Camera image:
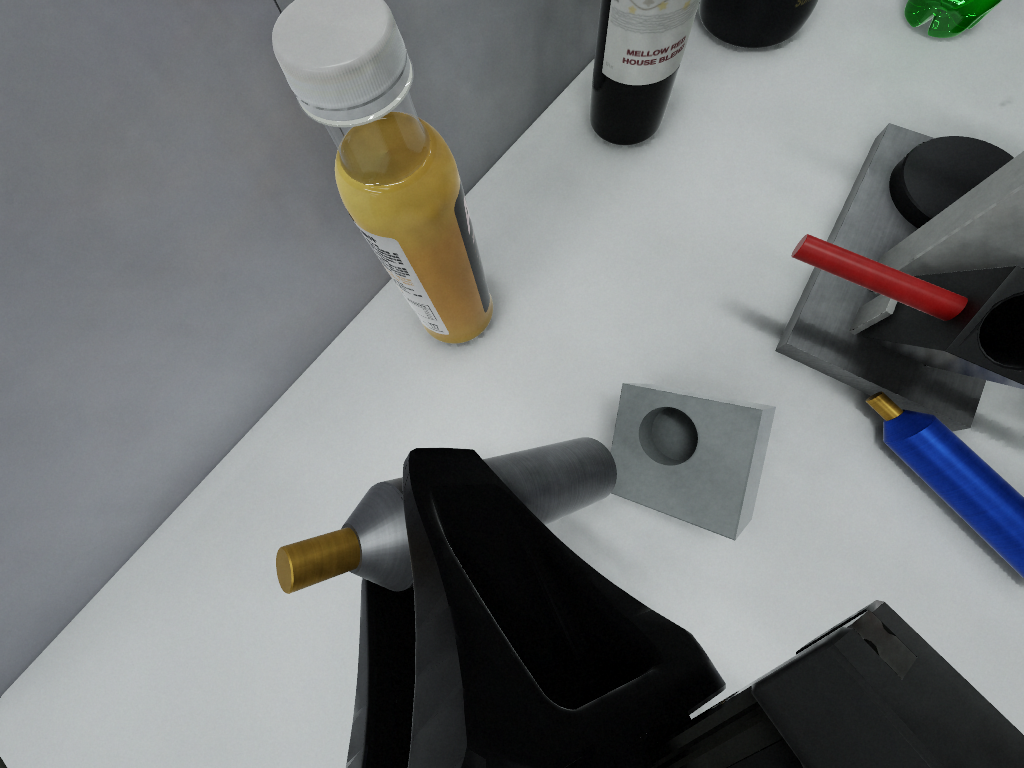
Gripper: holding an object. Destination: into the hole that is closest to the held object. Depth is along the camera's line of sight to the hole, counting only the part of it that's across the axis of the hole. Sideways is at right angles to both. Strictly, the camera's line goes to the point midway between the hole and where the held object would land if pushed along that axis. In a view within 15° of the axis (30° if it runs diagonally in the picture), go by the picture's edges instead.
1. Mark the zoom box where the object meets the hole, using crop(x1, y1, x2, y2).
crop(460, 340, 760, 640)
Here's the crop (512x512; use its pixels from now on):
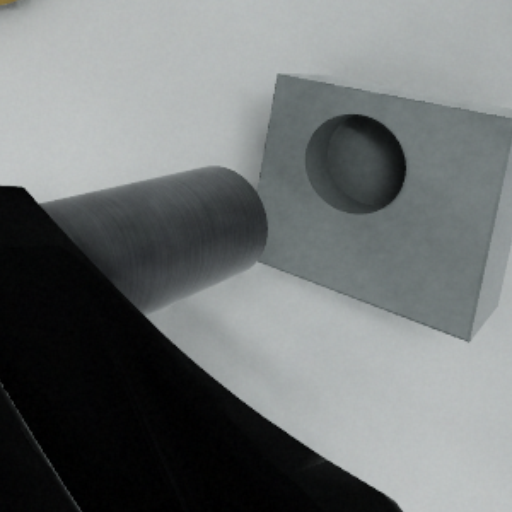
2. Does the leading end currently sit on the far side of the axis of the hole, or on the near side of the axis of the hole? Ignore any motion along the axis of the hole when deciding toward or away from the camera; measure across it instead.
Far side
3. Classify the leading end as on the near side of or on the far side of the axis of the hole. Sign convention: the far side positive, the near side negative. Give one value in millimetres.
21.6
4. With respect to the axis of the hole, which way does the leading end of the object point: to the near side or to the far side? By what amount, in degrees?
Near side, 3°
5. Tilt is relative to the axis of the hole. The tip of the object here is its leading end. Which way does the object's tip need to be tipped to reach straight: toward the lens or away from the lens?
Away from the lens, by 3°.
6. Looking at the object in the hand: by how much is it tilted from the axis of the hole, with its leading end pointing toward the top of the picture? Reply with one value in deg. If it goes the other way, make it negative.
1
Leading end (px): (221, 219)
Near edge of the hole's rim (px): (402, 149)
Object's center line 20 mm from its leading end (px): (176, 234)
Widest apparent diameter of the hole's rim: 105 px
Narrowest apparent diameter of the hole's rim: 96 px
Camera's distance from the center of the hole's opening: 21.7 cm
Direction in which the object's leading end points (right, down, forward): [0.68, -0.03, 0.74]
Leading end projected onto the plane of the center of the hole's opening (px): (291, 197)
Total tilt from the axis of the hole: 3°
